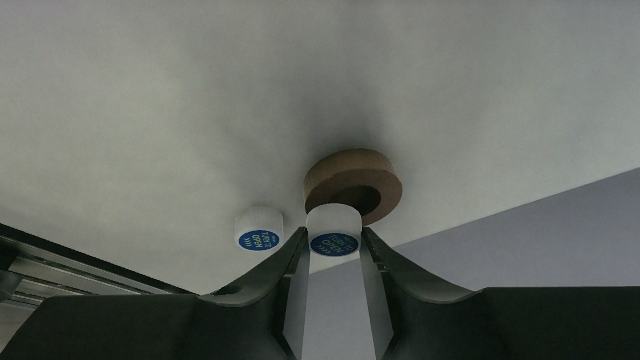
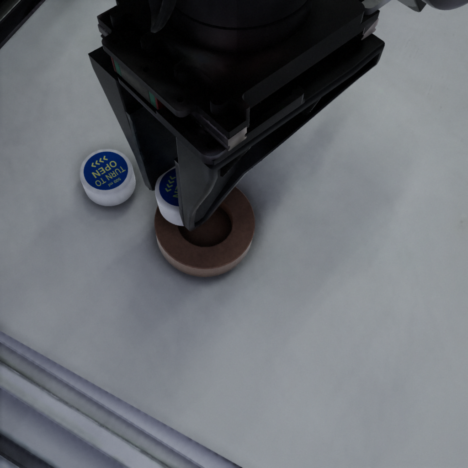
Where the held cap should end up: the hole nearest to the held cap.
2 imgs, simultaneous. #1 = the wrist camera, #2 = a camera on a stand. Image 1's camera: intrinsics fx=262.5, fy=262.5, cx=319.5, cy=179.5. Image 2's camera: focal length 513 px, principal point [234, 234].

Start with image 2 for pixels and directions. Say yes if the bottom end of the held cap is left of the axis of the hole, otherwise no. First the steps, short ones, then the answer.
Leading end at [186, 202], hole at [205, 220]
Gap along the axis ≈ 6.7 mm
Pushed straight in, it lands at [186, 207]
Its miss has a component of 18.9 px left
Scale that way ≈ 1.79 px/mm
Offset = 18.9 / 1.79 = 10.6 mm
Answer: Yes
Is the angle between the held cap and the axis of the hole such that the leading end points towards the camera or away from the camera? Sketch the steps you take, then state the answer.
Leading end at [186, 202]
10 mm back along its center line: [184, 192]
If it were straight, that would be at [185, 194]
The difference has a component of 1.9 px away from the camera
At about 1.7 px/mm, that's 1.9 / 1.7 = 1.1 mm
Its rear end leans asin(1.1 / 10) = 6° that way, so its leading end points towards the camera
Answer: Towards
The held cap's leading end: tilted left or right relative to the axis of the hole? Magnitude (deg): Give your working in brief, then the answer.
Leading end at [186, 202]
10 mm back along its center line: [184, 192]
If it were straight, that would be at [185, 194]
The difference has a component of 1.8 px left
At about 1.89 px/mm, that's 1.8 / 1.89 = 1.0 mm
Its rear end leans asin(1.0 / 10) = 6° that way, so its leading end points right
Answer: Right, 6°
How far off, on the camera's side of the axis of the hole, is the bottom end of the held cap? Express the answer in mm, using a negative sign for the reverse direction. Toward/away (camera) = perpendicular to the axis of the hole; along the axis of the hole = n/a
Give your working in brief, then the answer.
Image 2: leading end at [186, 202], hole at [205, 220]
Image 1: leading end at [333, 219], hole at [354, 203]
Let g be the gap along the axis, d the offset away from image 2's camera, and s the offset to the right in image 2
s ≈ -10.5 mm
In image 2 it looks 9.6 mm out along the axis: 0.39 g + 0.92 d + 0.04 s = 9.6
In image 1 it looks 5.6 mm out along the axis: 0.82 g - 0.45 d - 0.36 s = 5.6
Solving: g = 6.6 mm, d = 8.1 mm
Answer: -8.1
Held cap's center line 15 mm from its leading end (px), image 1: [334, 243]
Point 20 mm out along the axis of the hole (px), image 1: [362, 234]
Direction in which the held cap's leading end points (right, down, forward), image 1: [0.02, -0.74, 0.67]
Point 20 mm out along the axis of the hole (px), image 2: [205, 205]
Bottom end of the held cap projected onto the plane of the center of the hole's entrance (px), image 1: [331, 209]
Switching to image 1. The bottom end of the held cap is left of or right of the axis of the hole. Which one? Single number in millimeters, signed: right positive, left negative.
-13.2
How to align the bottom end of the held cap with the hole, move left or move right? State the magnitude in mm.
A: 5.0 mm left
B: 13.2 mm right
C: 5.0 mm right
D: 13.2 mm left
B
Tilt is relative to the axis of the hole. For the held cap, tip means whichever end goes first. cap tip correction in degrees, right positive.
-8
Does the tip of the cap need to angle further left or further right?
Further left
